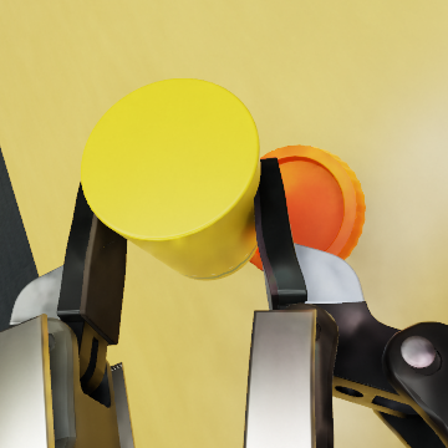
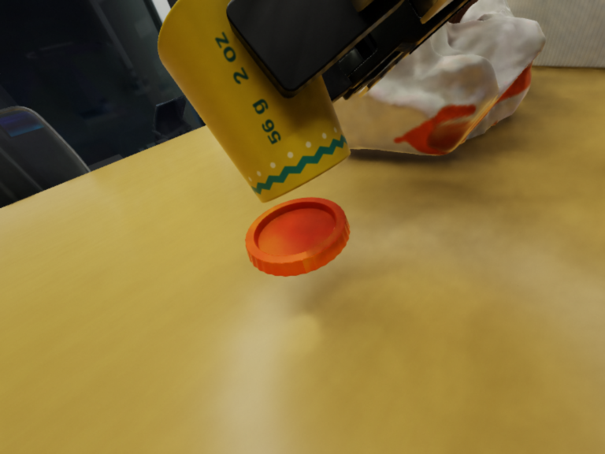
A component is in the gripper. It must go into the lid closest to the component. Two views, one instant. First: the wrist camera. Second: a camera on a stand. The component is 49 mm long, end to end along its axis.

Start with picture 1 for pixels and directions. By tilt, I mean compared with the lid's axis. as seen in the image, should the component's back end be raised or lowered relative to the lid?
it should be lowered.
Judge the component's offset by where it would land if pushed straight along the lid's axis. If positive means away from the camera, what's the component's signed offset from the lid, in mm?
+11.4 mm
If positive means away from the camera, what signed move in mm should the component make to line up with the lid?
-11.4 mm
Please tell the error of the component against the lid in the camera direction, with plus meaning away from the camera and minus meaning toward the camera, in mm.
+11.4 mm
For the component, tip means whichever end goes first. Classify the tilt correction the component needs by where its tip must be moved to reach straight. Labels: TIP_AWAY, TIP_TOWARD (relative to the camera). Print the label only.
TIP_TOWARD
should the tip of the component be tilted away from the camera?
no
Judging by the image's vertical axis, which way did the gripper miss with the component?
Down
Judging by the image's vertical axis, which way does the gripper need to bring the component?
Up
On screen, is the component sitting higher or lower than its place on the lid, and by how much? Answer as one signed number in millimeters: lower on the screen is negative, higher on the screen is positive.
-13.8 mm
